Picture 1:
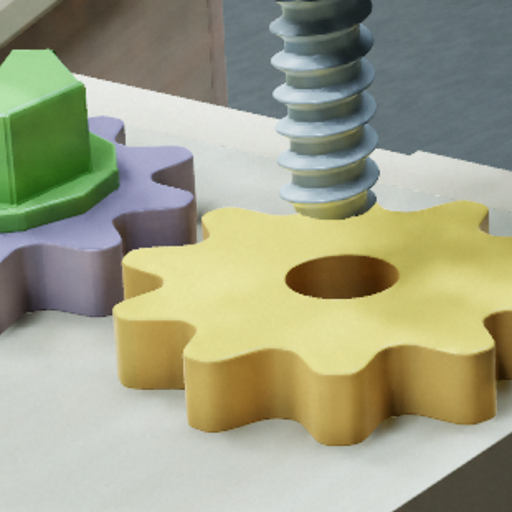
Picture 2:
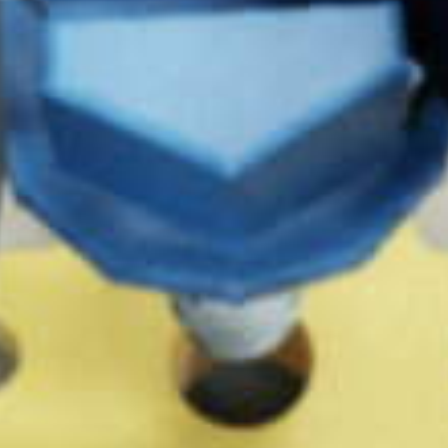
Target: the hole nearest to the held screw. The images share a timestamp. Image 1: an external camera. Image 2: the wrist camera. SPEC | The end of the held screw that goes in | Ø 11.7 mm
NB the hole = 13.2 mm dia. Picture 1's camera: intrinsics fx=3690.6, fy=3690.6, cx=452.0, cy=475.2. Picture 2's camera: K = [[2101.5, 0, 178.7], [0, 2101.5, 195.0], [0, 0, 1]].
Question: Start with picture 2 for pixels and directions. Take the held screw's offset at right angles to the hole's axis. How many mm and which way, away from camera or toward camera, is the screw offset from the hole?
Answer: 1.7 mm away from the camera.

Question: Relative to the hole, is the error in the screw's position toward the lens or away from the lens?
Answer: Away from the lens
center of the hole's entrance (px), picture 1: (342, 275)
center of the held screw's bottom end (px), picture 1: (329, 204)
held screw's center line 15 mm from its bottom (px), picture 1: (323, 82)
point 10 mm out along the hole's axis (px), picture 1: (338, 196)
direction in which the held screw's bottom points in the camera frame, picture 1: [0.03, 0.89, 0.45]
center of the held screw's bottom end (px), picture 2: (240, 306)
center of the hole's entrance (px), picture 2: (241, 359)
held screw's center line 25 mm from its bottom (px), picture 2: (235, 195)
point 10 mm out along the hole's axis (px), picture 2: (240, 323)
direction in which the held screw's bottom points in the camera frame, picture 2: [0.04, 0.40, 0.92]
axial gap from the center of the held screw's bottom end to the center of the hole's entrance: 0.96 cm
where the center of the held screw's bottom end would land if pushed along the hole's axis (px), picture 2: (241, 341)
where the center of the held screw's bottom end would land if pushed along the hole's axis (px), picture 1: (333, 281)

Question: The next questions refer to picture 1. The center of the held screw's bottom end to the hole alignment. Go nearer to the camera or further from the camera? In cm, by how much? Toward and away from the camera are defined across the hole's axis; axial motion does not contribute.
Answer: 0.14 cm further

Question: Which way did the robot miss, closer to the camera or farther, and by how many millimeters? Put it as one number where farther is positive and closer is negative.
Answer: -1.4 mm
